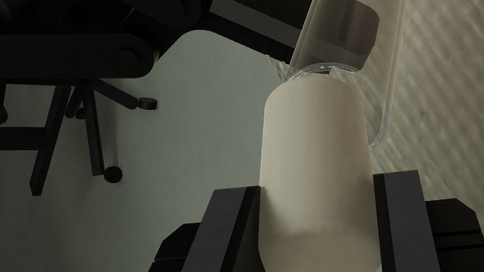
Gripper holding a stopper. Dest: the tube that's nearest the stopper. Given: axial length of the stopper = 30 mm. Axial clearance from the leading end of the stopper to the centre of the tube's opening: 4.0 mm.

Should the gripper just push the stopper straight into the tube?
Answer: Not yet. Tilt the stopper's rear end 14° left and 16° to the near side, pivoting on its leading end. Shift the stopper 3.6 mm right and 4.0 mm to the far side. Then push it straight in.
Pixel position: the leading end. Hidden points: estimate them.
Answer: [313, 104]
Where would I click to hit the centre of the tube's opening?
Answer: [331, 116]
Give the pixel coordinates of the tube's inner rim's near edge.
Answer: [343, 74]
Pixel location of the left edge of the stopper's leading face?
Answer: [264, 100]
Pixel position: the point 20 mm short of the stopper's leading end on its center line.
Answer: [317, 205]
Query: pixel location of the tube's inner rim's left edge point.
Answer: [282, 102]
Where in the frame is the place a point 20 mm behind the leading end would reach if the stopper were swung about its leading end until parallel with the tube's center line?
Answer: [292, 175]
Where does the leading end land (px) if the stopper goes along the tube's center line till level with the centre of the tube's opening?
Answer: [317, 91]
